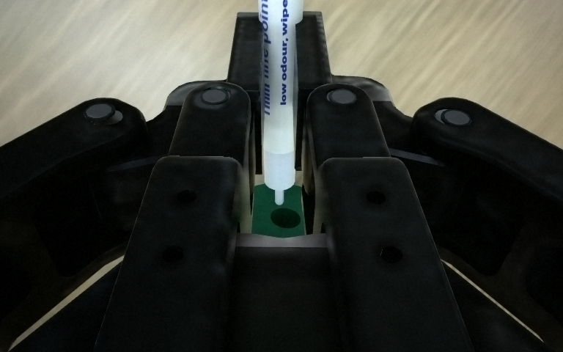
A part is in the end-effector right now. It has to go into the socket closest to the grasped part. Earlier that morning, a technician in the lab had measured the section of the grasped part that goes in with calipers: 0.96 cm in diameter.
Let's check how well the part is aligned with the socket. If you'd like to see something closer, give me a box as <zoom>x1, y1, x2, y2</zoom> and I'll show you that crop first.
<zoom>210, 110, 350, 250</zoom>
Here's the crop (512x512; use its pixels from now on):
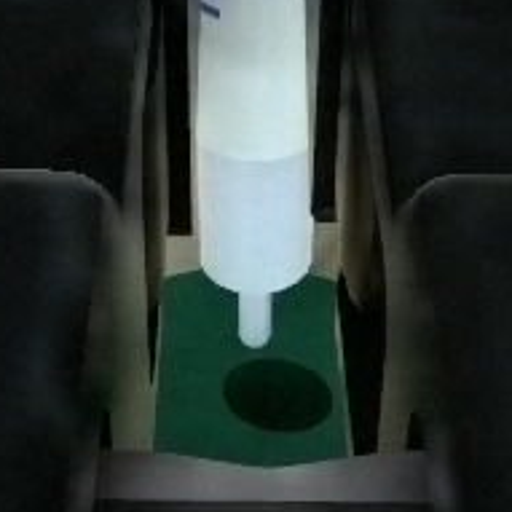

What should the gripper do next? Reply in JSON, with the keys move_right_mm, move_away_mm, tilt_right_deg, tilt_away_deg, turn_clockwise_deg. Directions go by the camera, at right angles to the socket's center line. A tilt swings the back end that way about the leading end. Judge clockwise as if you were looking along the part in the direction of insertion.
{"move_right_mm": 2.8, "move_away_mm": -1.3, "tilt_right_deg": 7, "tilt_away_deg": 6, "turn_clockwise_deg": 0}
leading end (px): [255, 343]
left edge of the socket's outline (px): [222, 384]
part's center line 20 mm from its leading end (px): [256, 169]
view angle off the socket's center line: 50 degrees
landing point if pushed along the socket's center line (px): [248, 379]
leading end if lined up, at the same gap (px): [284, 358]
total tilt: 9 degrees
